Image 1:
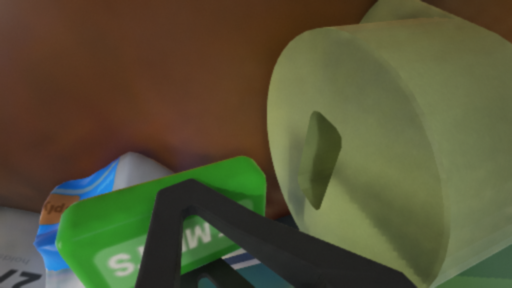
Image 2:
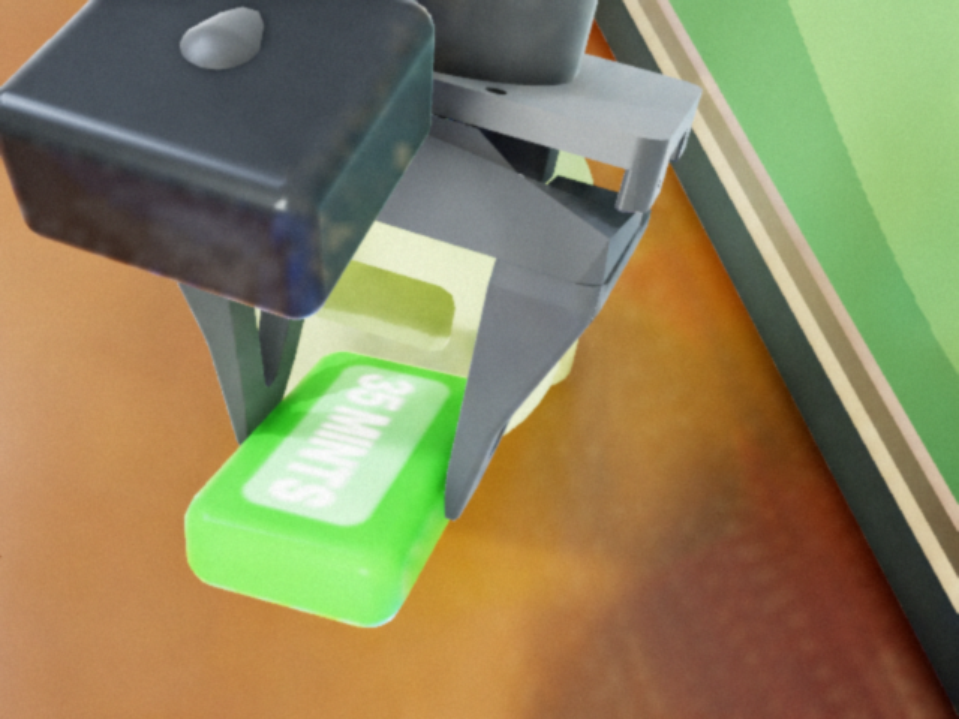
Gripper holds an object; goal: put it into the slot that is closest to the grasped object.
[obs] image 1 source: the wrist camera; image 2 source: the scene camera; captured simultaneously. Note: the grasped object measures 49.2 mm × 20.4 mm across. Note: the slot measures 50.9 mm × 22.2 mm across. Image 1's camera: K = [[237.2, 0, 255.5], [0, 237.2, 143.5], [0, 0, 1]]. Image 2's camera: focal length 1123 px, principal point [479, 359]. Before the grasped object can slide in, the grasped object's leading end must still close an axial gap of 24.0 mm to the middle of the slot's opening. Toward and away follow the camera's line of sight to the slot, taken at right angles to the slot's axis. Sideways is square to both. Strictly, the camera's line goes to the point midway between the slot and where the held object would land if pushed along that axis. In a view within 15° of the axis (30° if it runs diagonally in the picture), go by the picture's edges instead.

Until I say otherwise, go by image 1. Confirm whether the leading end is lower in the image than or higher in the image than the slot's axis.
lower

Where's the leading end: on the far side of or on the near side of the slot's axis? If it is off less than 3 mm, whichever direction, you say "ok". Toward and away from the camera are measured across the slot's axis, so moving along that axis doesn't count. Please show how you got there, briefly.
Image 1: leading end at [259, 197], slot at [315, 164]
Image 2: leading end at [413, 390], slot at [366, 298]
Let g be the gap along the axis, d the offset away from image 1's camera, and s the offset downward in image 1
s ≈ 7.2 mm
In image 1 it looks 32.0 mm out along the axis: 0.87 g + 0.49 d - 0.02 s = 32.0
In image 2 it looks 24.1 mm across the axis (right is positive): 0.98 d + 0.22 s = 24.1
Solving: g = 24.0 mm, d = 23.0 mm
So: far side

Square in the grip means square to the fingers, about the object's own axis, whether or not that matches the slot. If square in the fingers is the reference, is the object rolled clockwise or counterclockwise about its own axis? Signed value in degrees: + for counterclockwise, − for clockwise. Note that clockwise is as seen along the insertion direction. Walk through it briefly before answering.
Across its leading end, its midline runs from [252, 186] to [267, 208]
Square in the fingers, that would run from [252, 185] to [267, 210]
So it's rolled about 7° counterclockwise
So: 7

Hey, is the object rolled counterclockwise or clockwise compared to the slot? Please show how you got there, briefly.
Across its leading end, its midline runs from [252, 186] to [267, 208]
Matched to the slot, that would run from [252, 185] to [267, 210]
So it's rolled about 7° counterclockwise
So: counterclockwise

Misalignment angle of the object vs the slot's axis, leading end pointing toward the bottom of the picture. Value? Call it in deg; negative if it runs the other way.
-2

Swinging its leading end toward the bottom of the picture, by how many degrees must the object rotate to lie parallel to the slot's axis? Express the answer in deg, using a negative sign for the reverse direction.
2

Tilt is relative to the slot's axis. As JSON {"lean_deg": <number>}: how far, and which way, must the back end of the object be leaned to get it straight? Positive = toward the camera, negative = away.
{"lean_deg": -5}
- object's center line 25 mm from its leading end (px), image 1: [213, 213]
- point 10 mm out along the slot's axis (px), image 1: [296, 170]
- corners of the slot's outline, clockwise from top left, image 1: [312, 105], [345, 136], [317, 214], [296, 182]
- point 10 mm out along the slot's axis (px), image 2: [353, 316]
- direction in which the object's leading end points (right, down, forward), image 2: [0.30, -0.46, 0.84]
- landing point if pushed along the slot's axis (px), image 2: [439, 343]
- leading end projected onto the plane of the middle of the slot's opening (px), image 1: [300, 184]
